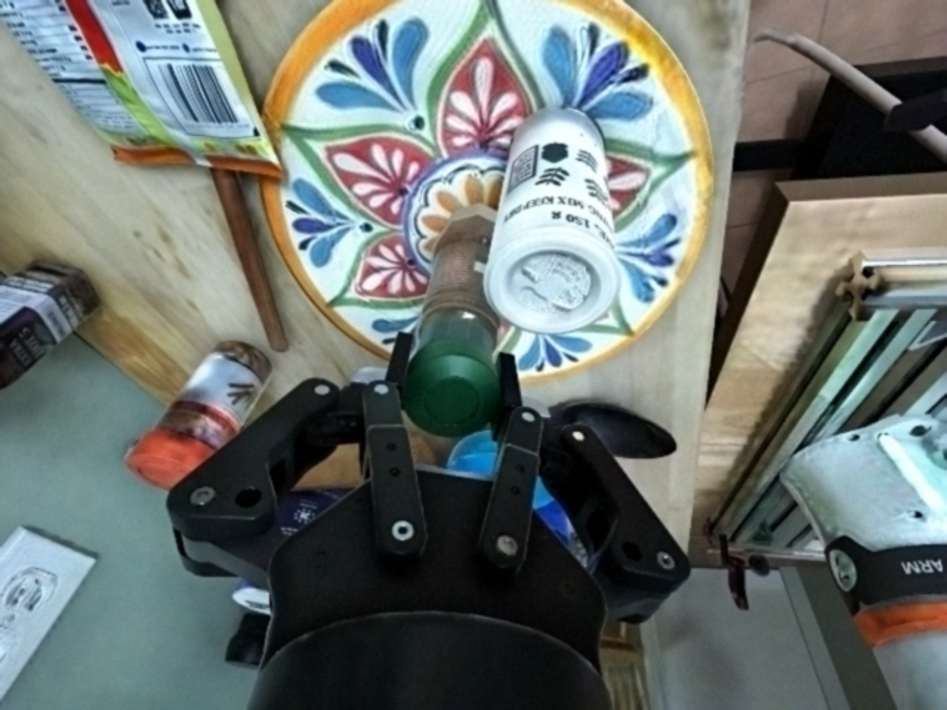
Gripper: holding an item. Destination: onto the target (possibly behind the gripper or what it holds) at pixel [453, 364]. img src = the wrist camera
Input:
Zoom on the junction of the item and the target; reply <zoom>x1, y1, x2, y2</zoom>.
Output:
<zoom>370, 310, 540, 480</zoom>
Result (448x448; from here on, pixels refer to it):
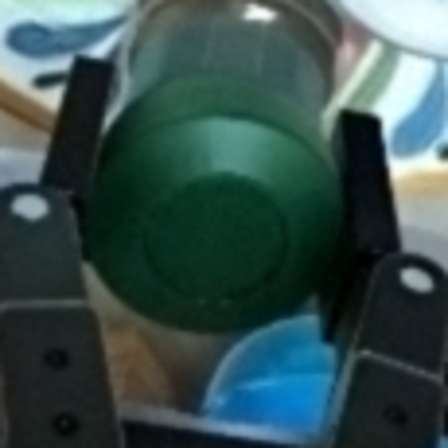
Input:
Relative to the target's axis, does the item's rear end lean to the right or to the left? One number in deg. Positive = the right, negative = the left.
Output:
6
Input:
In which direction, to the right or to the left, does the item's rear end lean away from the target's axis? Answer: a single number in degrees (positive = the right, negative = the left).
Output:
6
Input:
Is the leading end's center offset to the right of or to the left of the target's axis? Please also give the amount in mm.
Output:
right, 0.4 mm
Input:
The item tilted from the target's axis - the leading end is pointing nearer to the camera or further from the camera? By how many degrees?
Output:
further, 19°
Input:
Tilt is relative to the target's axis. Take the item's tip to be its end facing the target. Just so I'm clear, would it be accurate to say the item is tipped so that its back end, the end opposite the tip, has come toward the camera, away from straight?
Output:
Yes
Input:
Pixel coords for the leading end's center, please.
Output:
(214, 180)
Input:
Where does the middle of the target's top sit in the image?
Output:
(218, 140)
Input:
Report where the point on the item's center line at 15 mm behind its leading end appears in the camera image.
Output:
(215, 230)
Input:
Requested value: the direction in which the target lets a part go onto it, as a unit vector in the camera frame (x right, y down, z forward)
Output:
[0.10, -0.71, 0.70]
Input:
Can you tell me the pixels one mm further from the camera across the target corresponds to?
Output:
3.9
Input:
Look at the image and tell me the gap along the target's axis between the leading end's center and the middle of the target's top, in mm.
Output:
9.1 mm
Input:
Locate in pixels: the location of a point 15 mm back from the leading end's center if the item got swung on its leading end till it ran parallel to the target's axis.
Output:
(201, 251)
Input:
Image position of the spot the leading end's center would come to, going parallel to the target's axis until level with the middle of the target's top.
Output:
(221, 140)
